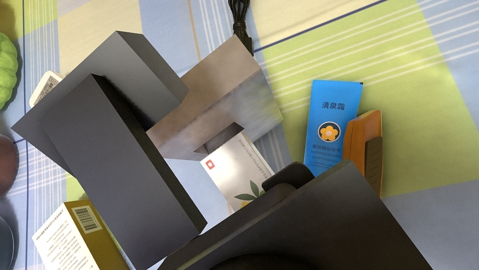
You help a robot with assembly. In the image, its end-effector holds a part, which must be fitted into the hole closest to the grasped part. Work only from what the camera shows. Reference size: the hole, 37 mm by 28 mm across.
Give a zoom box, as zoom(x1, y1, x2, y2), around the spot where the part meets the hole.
zoom(160, 110, 270, 220)
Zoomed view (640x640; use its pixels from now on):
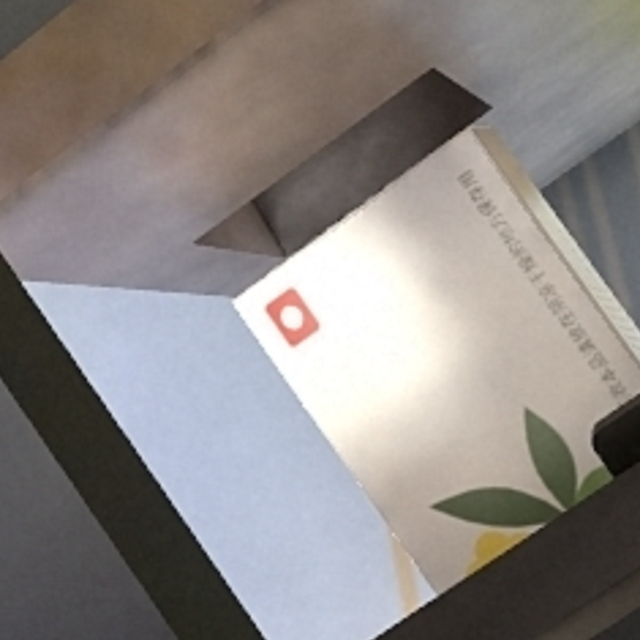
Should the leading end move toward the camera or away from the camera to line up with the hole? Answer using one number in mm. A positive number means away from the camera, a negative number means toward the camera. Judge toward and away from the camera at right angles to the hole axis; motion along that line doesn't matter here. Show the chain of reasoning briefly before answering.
Leading end at (369,207), hole at (351,171)
Gap along the axis ≈ 5.4 mm
Pushed straight in, it lands at (348,173)
Its miss has a component of 0.3 px toward the camera
Scale that way ≈ 2.36 px/mm
Offset = 0.3 / 2.36 = 0.1 mm
So: +0.1
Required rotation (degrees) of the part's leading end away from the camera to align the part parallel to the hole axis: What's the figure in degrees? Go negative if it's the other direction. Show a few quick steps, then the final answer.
If it were straight, the part would be seen about 74° from end-on
It's seen about 87° from end-on
Its rear end leans 87 - 74 = 13° away from the camera, so its leading end points toward the camera
So: +13
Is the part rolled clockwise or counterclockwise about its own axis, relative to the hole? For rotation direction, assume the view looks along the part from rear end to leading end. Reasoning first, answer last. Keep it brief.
Across its leading end, its midline runs from (259,287) to (481,125)
Matched to the hole, that would run from (261,286) to (480,125)
So it's rolled about 3° clockwise
So: Clockwise
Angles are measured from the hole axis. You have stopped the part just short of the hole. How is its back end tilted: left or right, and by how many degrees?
Right, 4°
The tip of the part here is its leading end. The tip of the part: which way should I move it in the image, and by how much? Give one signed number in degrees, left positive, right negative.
-4°
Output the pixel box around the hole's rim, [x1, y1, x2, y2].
[190, 66, 493, 258]
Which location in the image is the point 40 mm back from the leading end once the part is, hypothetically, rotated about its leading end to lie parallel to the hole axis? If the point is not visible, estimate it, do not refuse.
(536,479)
